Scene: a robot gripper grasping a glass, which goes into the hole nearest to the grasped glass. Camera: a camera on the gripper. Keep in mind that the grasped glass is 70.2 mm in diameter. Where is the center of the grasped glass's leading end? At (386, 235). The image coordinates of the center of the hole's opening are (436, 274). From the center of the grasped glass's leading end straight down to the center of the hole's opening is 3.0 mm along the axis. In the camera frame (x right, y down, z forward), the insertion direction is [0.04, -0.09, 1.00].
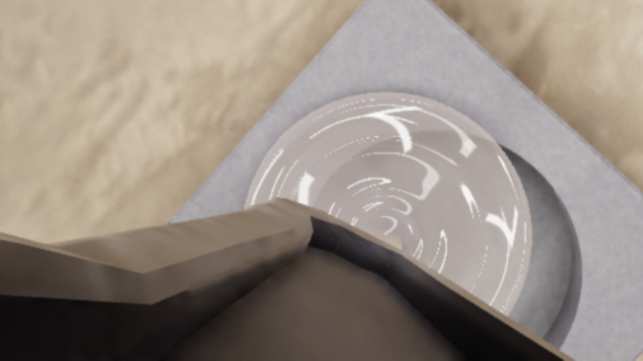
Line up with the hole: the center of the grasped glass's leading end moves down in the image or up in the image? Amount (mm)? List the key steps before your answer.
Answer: Leading end at (386, 235), hole at (436, 274)
Gap along the axis ≈ 3.0 mm
Pushed straight in, it lands at (387, 232)
Its miss has a component of 40.9 px up in the image
Scale that way ≈ 3.97 px/mm
Offset = 40.9 / 3.97 = 10.3 mm
Final answer: Down, 10.3 mm

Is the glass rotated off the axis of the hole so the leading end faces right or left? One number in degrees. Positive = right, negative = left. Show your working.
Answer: Leading end at (386, 235)
10 mm back along its center line: (383, 243)
If it were straight, that would be at (384, 243)
The difference has a component of 0.7 px left
At about 4.27 px/mm, that's 0.7 / 4.27 = 0.2 mm
Its tail end leans asin(0.2 / 10) = 1° that way, so its leading end points right
Final answer: 1

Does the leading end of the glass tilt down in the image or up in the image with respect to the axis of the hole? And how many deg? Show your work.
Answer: Leading end at (386, 235)
10 mm back along its center line: (383, 243)
If it were straight, that would be at (384, 243)
The difference has a component of 0.0 px up in the image
At about 4.21 px/mm, that's 0.0 / 4.21 = 0.0 mm
Its tail end leans asin(0.0 / 10) = 0° that way
Final answer: 0°

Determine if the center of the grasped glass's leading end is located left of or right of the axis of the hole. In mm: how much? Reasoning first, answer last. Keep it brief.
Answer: Leading end at (386, 235), hole at (436, 274)
Gap along the axis ≈ 3.0 mm
Pushed straight in, it lands at (387, 232)
Its miss has a component of 49.5 px left
Scale that way ≈ 4.04 px/mm
Offset = 49.5 / 4.04 = 12.3 mm
Final answer: Left, 12.3 mm
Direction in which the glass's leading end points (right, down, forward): [0.06, -0.09, 0.99]
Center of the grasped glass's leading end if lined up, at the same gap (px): (436, 277)
